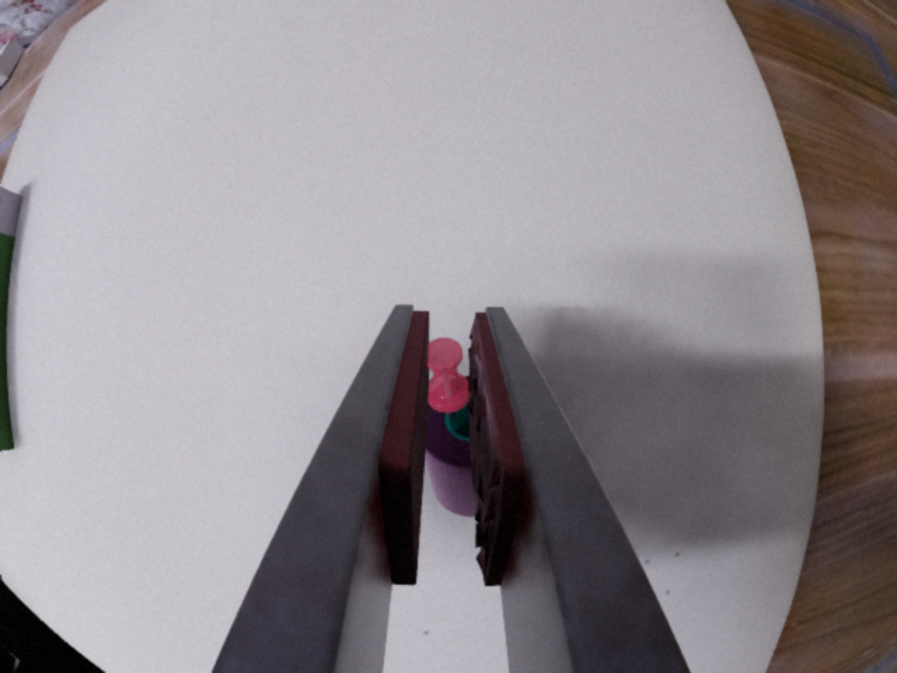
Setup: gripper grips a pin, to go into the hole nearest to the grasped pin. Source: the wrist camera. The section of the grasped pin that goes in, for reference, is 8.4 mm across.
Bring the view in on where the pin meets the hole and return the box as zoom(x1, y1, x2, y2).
zoom(360, 330, 520, 490)
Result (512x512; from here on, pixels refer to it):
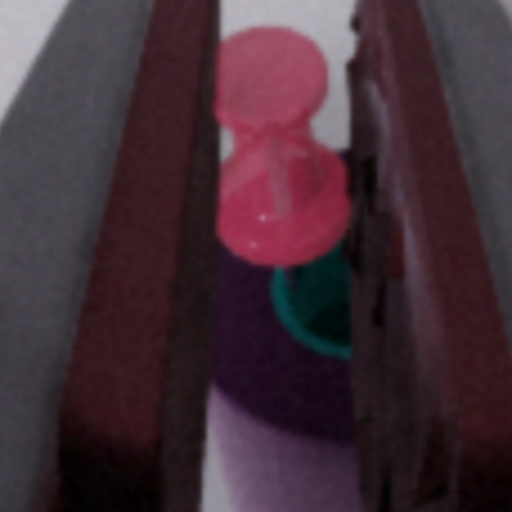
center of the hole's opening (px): [353, 285]
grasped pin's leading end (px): [294, 293]
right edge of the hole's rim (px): [421, 280]
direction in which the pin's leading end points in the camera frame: [0.08, 0.67, 0.73]
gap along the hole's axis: 1.3 mm
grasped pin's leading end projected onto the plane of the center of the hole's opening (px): [295, 302]
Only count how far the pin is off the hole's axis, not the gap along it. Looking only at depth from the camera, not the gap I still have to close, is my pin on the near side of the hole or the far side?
It's on the near side.
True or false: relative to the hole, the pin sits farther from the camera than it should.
False
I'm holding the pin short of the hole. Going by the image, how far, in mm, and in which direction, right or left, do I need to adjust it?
4.1 mm, right
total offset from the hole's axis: 4.2 mm
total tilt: 1.2°
